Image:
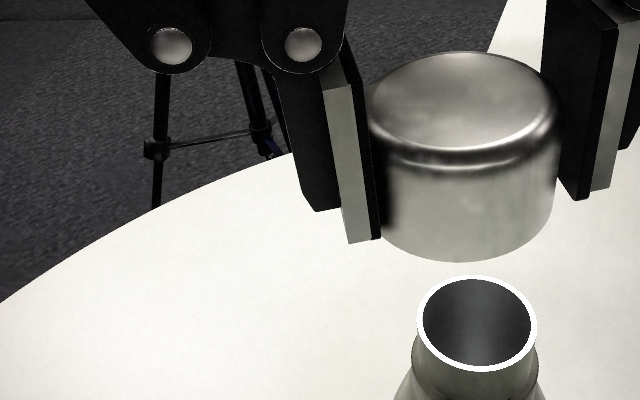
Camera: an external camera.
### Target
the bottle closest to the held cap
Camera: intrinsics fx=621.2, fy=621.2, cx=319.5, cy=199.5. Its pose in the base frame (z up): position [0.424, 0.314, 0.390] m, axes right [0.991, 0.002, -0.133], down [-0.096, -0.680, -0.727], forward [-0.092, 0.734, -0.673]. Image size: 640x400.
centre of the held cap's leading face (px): (455, 198)
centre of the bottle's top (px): (475, 319)
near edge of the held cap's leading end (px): (451, 267)
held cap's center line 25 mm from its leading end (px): (455, 101)
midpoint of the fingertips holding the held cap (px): (458, 195)
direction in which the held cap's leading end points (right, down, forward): [0.15, 0.73, 0.67]
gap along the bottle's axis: 50.5 mm
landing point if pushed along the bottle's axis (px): (452, 335)
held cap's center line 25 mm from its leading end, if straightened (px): (457, 102)
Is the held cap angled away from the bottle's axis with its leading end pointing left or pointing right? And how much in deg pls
right, 0.8 degrees
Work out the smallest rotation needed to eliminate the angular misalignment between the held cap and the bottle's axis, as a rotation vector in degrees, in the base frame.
[0, 1, 0]
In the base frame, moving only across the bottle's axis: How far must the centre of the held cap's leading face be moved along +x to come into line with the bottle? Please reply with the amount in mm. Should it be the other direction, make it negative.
6.8
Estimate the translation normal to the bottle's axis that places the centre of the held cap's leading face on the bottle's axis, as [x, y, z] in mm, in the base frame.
[6.8, 4.3, 0.0]
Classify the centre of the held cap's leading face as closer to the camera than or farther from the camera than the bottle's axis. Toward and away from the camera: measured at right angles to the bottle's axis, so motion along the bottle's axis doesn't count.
closer
